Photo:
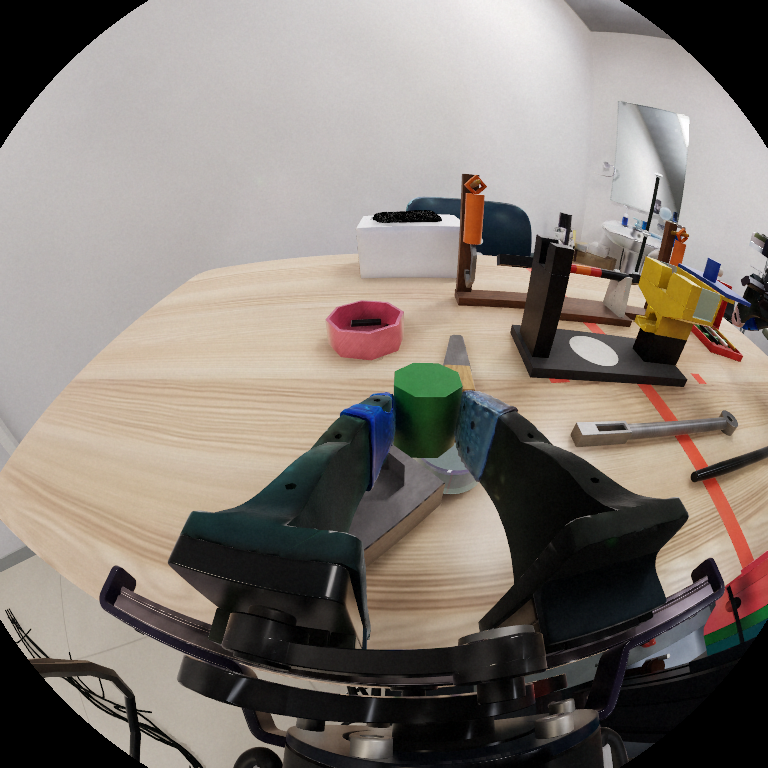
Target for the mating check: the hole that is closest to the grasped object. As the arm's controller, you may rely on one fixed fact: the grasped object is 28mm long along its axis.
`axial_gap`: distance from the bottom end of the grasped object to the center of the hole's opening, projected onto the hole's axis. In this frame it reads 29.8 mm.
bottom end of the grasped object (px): (423, 437)
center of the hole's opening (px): (374, 474)
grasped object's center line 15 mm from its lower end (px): (425, 407)
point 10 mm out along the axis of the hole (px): (373, 462)
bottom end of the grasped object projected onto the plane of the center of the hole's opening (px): (419, 478)

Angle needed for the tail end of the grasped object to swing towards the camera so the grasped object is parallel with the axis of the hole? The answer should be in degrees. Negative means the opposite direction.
+7

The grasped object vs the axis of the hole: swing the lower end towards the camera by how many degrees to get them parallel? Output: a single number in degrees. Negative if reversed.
-7

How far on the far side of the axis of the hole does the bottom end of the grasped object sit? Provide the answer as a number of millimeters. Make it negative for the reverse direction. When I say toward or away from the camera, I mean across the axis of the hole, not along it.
-2.6

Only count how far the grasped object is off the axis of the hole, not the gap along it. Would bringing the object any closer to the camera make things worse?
Yes

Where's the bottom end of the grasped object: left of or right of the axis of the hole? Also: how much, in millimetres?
21.5 mm right

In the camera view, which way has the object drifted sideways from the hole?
To the right
